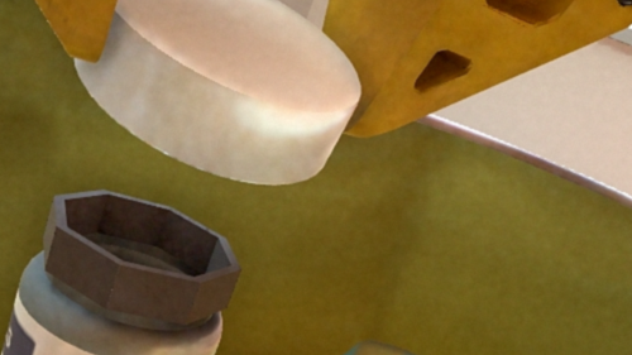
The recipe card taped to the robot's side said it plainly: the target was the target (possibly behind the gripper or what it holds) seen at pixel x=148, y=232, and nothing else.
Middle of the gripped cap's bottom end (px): [206, 103]
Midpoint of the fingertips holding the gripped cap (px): [214, 90]
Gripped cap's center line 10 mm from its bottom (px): [236, 31]
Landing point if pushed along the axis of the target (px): [157, 250]
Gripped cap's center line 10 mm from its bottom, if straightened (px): [232, 24]

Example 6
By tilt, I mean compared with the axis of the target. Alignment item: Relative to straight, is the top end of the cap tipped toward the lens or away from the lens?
The top end is tipped 13.6° toward the lens.

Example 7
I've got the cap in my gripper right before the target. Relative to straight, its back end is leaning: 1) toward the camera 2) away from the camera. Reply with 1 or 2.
1

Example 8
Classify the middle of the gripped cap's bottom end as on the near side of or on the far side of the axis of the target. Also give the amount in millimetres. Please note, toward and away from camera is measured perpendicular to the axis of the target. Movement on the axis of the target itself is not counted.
5.4 mm to the near side

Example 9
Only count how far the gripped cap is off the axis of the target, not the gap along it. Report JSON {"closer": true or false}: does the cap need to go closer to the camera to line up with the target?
{"closer": false}

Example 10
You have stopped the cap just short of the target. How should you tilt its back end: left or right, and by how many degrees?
Left, 4.0°

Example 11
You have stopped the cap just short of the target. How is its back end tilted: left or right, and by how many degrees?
Right, 4.0°
